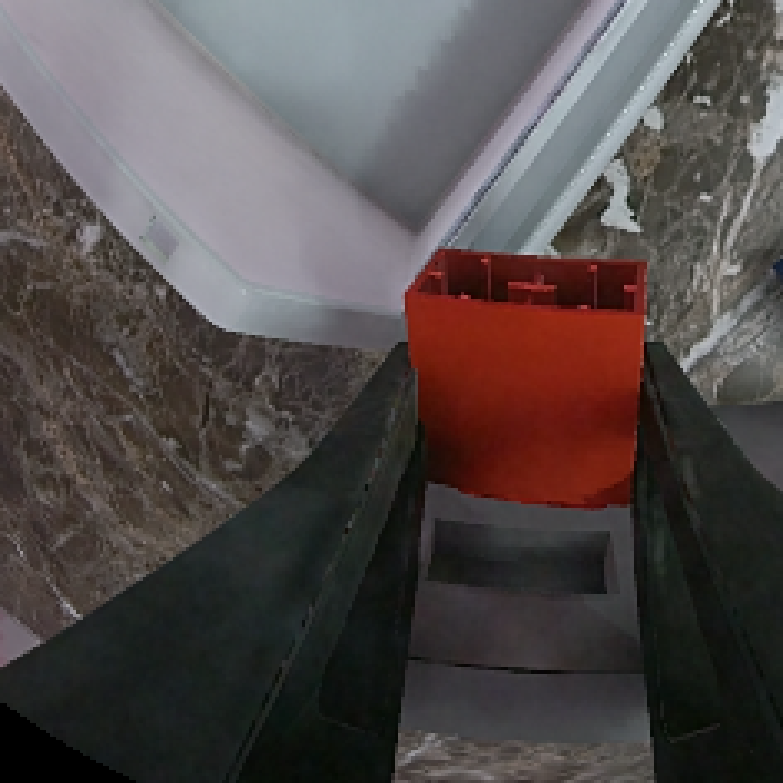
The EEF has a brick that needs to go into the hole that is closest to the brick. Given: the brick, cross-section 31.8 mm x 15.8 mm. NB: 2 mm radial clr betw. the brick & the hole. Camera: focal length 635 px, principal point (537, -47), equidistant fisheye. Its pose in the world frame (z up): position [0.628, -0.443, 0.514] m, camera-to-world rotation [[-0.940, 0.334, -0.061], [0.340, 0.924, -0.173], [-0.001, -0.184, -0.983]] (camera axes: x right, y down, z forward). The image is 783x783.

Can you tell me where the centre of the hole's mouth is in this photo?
(521, 557)

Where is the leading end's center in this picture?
(535, 483)

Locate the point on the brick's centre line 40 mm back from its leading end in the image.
(531, 298)

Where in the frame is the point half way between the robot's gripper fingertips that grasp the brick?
(529, 376)

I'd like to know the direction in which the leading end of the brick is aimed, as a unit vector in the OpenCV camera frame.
[0.01, 1.00, 0.00]

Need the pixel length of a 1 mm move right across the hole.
5.3

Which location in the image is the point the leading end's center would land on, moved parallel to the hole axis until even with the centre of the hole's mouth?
(522, 576)

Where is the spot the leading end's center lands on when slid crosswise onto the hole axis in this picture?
(533, 466)

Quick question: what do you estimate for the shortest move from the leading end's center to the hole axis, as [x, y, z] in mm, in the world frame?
[0.3, -0.2, -5.7]

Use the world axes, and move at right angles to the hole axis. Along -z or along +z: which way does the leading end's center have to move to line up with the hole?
-z

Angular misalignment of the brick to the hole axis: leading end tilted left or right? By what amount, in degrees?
right, 5 degrees

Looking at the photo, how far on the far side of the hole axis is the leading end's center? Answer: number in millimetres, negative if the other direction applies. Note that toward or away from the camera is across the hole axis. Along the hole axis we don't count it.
-5.7

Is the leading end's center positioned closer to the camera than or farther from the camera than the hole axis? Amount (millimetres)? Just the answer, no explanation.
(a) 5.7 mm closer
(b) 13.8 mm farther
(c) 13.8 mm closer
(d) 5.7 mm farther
a

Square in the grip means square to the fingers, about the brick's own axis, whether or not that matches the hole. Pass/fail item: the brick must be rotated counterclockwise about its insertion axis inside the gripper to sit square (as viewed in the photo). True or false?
True

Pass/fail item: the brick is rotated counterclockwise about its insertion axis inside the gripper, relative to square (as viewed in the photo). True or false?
False

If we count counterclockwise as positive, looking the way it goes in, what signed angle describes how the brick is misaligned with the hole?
-10°

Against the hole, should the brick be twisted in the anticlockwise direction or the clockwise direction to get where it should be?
anticlockwise

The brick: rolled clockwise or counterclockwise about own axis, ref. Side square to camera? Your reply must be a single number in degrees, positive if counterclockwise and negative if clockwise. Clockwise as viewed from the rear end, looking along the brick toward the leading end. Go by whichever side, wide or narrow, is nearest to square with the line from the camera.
-11

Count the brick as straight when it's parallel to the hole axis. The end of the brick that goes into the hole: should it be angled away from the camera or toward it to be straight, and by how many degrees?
Toward the camera, 11°

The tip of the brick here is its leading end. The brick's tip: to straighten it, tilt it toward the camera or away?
Toward, by 11°.
